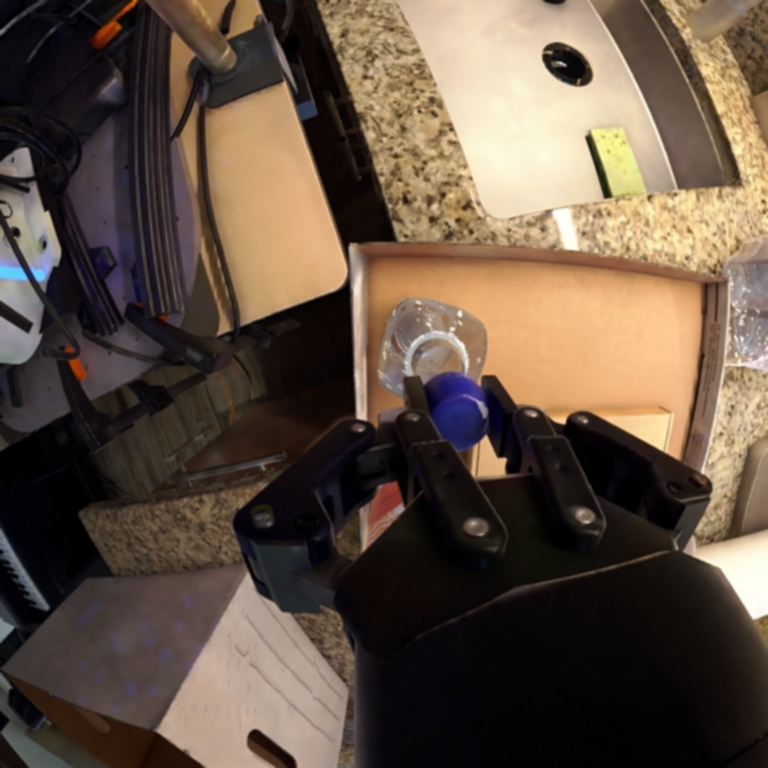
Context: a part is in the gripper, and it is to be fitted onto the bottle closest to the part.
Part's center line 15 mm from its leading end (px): (456, 417)
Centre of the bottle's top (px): (440, 371)
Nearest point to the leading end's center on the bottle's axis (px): (442, 374)
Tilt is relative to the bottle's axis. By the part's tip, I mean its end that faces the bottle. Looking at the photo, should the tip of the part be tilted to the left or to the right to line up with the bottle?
To the right.
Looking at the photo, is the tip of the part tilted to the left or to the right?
To the left.
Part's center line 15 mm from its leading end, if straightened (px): (453, 409)
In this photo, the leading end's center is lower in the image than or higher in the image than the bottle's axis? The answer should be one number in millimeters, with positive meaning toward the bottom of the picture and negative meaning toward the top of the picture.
11.7
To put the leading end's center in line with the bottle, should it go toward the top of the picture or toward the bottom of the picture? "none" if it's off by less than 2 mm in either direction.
Up
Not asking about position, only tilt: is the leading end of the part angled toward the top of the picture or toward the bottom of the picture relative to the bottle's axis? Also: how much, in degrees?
13 degrees up
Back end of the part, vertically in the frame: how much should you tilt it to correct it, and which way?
13°, up
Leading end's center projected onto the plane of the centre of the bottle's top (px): (447, 395)
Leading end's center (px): (449, 399)
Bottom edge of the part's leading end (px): (446, 427)
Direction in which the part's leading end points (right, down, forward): [-0.04, -0.45, 0.89]
